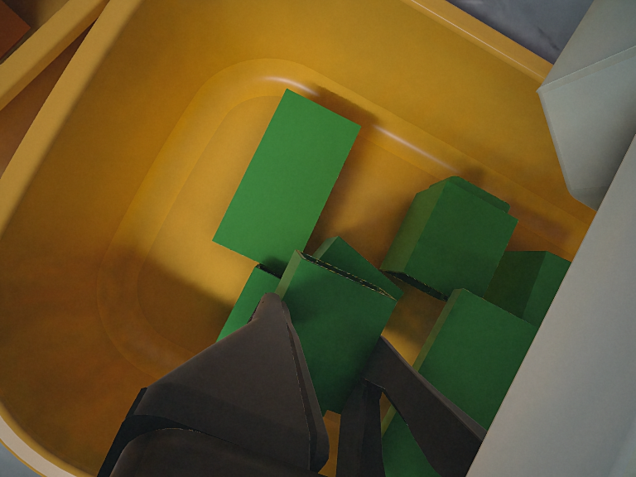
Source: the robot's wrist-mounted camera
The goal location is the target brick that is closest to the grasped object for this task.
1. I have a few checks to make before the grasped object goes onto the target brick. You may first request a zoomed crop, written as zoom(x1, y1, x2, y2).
zoom(80, 100, 430, 450)
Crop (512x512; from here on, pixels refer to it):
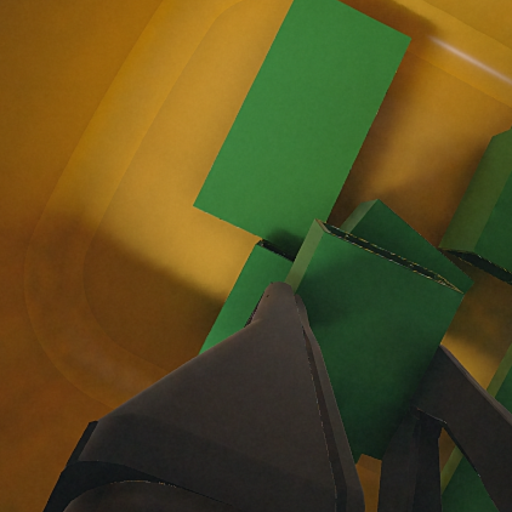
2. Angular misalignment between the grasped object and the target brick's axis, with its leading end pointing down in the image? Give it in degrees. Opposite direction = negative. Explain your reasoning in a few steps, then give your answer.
Leading end at (341, 323)
10 mm back along its center line: (349, 340)
If it were straight, that would be at (346, 331)
The difference has a component of 8.4 px down in the image
At about 4.87 px/mm, that's 8.4 / 4.87 = 1.7 mm
Its rear end leans asin(1.7 / 10) = 10° that way, so its leading end points up in the image
=> -10
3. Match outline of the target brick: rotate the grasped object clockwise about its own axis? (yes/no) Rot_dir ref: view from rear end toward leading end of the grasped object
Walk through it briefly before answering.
Across its leading end, its midline runs from (304, 399) to (378, 246)
Matched to the target brick, that would run from (301, 398) to (381, 248)
So it's rolled about 2° counterclockwise
=> yes
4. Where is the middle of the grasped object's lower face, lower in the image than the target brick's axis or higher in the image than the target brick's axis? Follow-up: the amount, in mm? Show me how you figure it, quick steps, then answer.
Leading end at (341, 323), target brick at (278, 345)
Gap along the axis ≈ 9.2 mm
Pushed straight on, it lands at (337, 317)
Its miss has a component of 27.5 px up in the image
Scale that way ≈ 4.23 px/mm
Offset = 27.5 / 4.23 = 6.5 mm
=> higher, 6.5 mm
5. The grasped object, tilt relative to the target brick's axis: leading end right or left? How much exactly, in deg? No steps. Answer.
left, 4°
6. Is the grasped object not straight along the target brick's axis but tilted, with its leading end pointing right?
no
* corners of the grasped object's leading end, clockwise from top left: (314, 217), (439, 274), (366, 422), (239, 375)
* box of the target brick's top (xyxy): [177, 241, 375, 450]
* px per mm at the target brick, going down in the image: 4.3
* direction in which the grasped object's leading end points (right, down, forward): [-0.18, -0.14, 0.97]
